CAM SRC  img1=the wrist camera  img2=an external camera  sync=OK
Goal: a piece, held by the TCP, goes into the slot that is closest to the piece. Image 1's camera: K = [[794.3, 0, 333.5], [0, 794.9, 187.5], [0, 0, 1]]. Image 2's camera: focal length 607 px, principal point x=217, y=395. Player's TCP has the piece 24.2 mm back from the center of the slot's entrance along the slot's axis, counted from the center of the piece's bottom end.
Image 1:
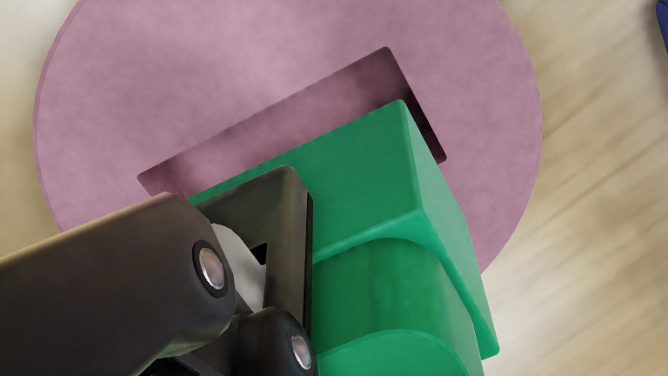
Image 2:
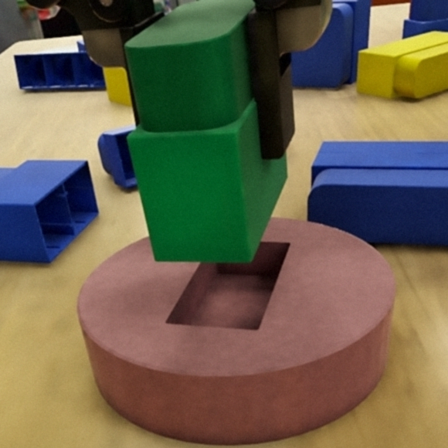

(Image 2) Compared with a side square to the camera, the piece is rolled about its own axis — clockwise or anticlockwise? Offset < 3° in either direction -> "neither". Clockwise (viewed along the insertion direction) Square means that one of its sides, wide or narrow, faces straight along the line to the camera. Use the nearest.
clockwise
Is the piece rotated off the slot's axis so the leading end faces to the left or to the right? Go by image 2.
right
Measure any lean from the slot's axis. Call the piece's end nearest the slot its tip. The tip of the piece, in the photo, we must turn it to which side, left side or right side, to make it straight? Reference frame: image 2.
left
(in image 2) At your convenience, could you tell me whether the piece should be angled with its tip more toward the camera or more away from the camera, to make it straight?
Toward
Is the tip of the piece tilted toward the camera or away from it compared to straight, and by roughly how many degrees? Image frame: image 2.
Away from the camera, 2°
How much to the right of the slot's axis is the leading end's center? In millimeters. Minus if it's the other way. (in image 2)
-1
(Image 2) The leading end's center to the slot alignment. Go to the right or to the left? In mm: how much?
right, 1 mm
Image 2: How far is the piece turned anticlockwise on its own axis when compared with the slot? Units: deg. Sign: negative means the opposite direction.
0
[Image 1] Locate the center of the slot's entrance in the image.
x=292, y=167
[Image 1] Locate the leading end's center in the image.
x=292, y=227
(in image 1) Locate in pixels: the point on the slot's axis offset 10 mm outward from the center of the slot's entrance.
x=293, y=191
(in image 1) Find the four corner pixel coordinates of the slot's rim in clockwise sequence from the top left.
x=134, y=176, x=387, y=44, x=448, y=159, x=211, y=272
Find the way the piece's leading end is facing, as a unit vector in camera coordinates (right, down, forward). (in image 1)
[0.00, -0.51, 0.86]
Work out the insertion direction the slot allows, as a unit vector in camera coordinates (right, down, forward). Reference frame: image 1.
[-0.06, -0.52, 0.85]
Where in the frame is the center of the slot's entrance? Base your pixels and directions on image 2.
x=233, y=279
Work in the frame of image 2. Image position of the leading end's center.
x=226, y=215
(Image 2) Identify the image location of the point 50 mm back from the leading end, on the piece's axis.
x=204, y=50
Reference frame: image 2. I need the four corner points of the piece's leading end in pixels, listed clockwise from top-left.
x=207, y=178, x=288, y=176, x=251, y=263, x=153, y=262
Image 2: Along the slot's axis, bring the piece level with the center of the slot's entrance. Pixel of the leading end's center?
x=231, y=279
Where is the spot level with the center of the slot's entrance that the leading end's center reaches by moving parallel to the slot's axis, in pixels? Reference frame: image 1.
x=290, y=166
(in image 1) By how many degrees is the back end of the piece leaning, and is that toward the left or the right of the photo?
3°, toward the left.
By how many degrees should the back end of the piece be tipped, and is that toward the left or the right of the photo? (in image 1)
3°, toward the right.
